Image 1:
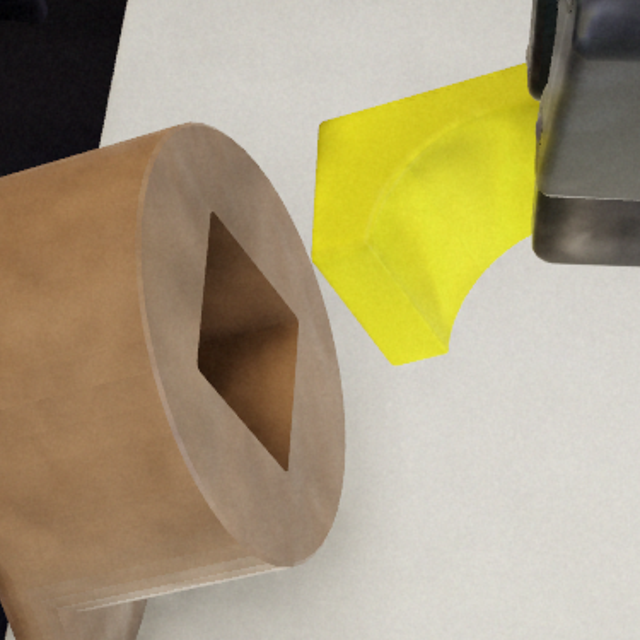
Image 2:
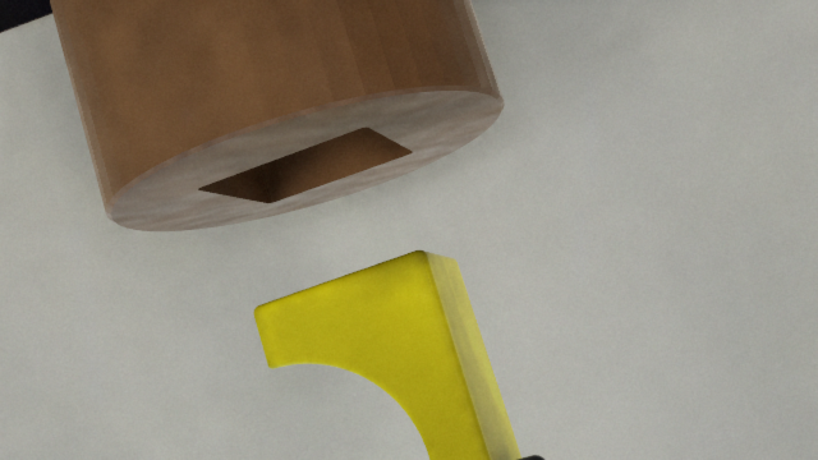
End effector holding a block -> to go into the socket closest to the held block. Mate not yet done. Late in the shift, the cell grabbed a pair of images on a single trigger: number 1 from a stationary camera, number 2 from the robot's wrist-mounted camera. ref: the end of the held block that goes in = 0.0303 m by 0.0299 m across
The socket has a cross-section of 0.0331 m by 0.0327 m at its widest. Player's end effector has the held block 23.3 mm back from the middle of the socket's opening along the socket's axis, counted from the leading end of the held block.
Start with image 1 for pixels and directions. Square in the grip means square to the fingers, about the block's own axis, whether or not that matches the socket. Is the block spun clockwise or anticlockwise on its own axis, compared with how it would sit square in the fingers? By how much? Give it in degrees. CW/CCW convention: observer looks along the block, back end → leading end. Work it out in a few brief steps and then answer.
Across its leading end, its midline runs from (349, 317) to (357, 176)
Square in the fingers, that would run from (349, 317) to (357, 176)
So it's rolled about 0°
=> 0°

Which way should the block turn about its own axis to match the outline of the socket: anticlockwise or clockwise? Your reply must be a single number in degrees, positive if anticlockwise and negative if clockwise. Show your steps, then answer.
Across its leading end, its midline runs from (349, 317) to (357, 176)
Matched to the socket, that would run from (350, 319) to (356, 175)
So it's rolled about 1° clockwise
=> +1

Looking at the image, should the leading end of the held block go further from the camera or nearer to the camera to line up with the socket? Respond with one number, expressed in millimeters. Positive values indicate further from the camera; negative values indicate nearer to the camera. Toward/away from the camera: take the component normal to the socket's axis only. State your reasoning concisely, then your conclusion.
Image 1: leading end at (353, 245), socket at (250, 342)
Image 2: leading end at (360, 279), socket at (313, 169)
Let g be the gap along the axis, d the offset away from image 1's camera, and s the offset downward in image 1
s ≈ -11.0 mm
In image 1 it looks 19.8 mm out along the axis: 0.92 g + 0.4 d + 0.01 s = 19.8
In image 2 it looks 2.5 mm across the axis (right is positive): 0.85 d - 0.52 s = 2.5
Solving: g = 23.3 mm, d = -3.8 mm
=> +3.8

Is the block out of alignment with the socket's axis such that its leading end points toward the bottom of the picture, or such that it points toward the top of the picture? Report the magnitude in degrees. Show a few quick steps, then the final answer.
Leading end at (353, 245)
30 mm back along its center line: (527, 195)
If it were straight, that would be at (528, 199)
The difference has a component of 3.8 px toward the top of the picture
At about 6.44 px/mm, that's 3.8 / 6.44 = 0.6 mm
Its back end leans asin(0.6 / 30) = 1° that way, so its leading end points toward the bottom of the picture
=> 1° down
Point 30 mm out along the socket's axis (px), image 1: (416, 300)
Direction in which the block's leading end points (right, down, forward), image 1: [-0.88, 0.23, 0.42]
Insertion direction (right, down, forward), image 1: [-0.88, 0.22, 0.42]
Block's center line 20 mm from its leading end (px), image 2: (395, 391)
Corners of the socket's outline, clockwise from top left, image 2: (195, 189), (367, 125), (414, 152), (270, 204)
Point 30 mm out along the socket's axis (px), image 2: (358, 322)
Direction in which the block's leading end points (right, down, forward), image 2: [-0.30, -0.94, 0.14]
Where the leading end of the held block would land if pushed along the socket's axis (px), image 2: (322, 152)
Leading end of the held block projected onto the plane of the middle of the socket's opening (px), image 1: (224, 279)

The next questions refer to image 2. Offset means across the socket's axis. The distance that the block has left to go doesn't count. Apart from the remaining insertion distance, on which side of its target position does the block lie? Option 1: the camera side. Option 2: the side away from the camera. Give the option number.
1

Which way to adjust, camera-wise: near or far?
Far.
